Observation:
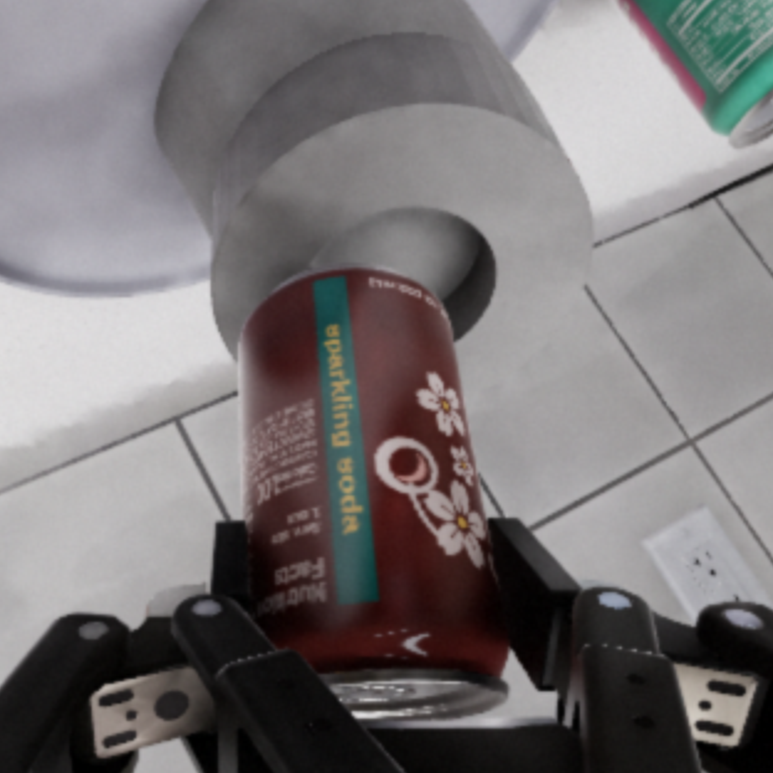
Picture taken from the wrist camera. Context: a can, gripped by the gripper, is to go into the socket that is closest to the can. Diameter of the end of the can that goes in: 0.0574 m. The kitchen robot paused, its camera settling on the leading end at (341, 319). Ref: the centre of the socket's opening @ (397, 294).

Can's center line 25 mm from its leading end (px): (347, 394)
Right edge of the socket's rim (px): (496, 272)
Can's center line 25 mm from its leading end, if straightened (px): (349, 383)
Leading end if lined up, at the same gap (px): (407, 341)
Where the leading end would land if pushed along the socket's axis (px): (334, 272)

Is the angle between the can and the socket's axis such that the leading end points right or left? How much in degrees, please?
3 degrees right

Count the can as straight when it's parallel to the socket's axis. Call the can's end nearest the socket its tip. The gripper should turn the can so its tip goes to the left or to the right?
So the tip goes to the left.

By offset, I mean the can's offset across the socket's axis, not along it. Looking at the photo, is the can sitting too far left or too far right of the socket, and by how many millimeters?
Too far left, 17.1 mm

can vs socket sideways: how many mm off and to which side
17.1 mm, left

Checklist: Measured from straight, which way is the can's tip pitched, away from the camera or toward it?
The tip is pitched 10° toward the camera.

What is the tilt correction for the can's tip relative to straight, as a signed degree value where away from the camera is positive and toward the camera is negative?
+10°

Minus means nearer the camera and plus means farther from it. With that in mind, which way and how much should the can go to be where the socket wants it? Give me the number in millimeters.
+13.1 mm
